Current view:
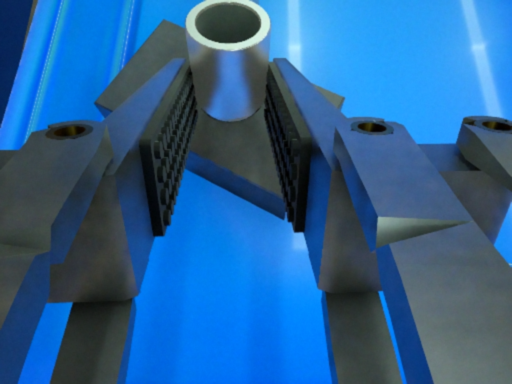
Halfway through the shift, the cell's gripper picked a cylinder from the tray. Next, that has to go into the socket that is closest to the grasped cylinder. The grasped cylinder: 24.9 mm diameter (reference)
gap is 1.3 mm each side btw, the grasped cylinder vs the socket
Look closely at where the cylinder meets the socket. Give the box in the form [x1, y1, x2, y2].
[60, 0, 350, 290]
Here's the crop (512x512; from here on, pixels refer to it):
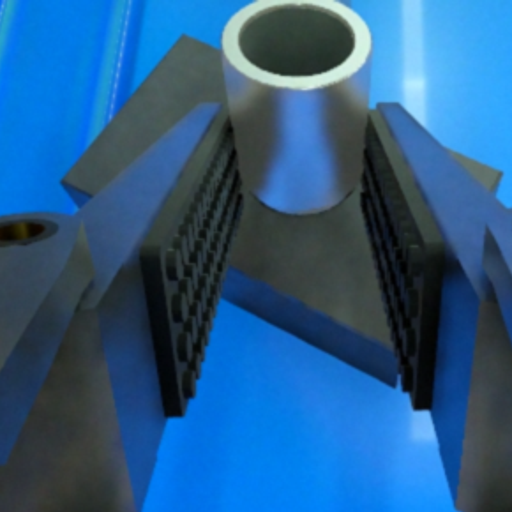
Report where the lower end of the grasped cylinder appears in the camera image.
(301,176)
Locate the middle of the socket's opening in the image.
(301,163)
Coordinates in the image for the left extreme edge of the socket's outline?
(241,171)
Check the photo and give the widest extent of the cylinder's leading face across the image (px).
104
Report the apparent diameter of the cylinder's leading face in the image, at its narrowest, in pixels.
76
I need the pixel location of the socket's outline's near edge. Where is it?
(309,216)
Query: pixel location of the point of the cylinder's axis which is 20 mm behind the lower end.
(298,94)
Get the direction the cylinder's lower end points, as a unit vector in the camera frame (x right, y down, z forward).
[-0.03, 0.51, 0.86]
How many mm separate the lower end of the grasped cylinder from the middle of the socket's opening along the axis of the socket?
11.8 mm
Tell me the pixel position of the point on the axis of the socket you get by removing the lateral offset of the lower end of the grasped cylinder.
(297,129)
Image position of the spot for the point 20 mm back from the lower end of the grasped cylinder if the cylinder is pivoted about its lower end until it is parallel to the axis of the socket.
(292,108)
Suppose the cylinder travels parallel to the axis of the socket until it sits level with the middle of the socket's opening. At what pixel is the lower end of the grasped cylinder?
(306,208)
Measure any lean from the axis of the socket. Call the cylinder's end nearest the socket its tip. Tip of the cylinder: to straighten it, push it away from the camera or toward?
Away
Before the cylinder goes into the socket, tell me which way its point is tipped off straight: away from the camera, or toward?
Toward
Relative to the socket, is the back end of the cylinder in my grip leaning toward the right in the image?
Yes
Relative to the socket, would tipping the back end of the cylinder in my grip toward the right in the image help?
No
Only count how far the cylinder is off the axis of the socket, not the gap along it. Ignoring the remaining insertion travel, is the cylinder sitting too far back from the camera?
No.
